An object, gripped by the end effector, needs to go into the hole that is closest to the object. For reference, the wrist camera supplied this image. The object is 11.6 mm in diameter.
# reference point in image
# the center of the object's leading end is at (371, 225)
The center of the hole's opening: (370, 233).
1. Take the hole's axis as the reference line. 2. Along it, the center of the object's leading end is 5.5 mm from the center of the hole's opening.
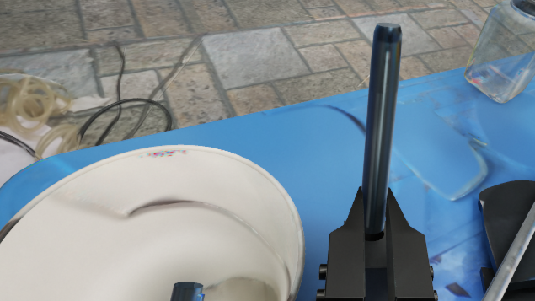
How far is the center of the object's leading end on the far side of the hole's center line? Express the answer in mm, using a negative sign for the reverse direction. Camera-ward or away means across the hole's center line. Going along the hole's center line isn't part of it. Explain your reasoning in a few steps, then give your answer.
Leading end at (371, 225), hole at (370, 233)
Gap along the axis ≈ 5.5 mm
Pushed straight in, it lands at (370, 235)
Its miss has a component of 2.7 px closer to the camera
Scale that way ≈ 1.25 px/mm
Offset = 2.7 / 1.25 = 2.2 mm
Answer: -2.2

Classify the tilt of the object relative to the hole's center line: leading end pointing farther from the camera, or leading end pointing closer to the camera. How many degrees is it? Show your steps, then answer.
Leading end at (371, 225)
50 mm back along its center line: (380, 126)
If it were straight, that would be at (380, 121)
The difference has a component of 4.2 px closer to the camera
At about 0.75 px/mm, that's 4.2 / 0.75 = 5.6 mm
Its rear end leans asin(5.6 / 50) = 6° that way, so its leading end points farther from the camera
Answer: farther, 6°

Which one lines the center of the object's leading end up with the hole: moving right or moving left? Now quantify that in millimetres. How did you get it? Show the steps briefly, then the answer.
Leading end at (371, 225), hole at (370, 233)
Gap along the axis ≈ 5.5 mm
Pushed straight in, it lands at (370, 235)
Its miss has a component of 0.6 px right
Scale that way ≈ 2.16 px/mm
Offset = 0.6 / 2.16 = 0.3 mm
Answer: left, 0.3 mm
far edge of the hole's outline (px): (371, 225)
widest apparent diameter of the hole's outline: 28 px
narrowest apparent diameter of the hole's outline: 16 px
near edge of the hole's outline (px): (369, 241)
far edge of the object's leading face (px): (372, 217)
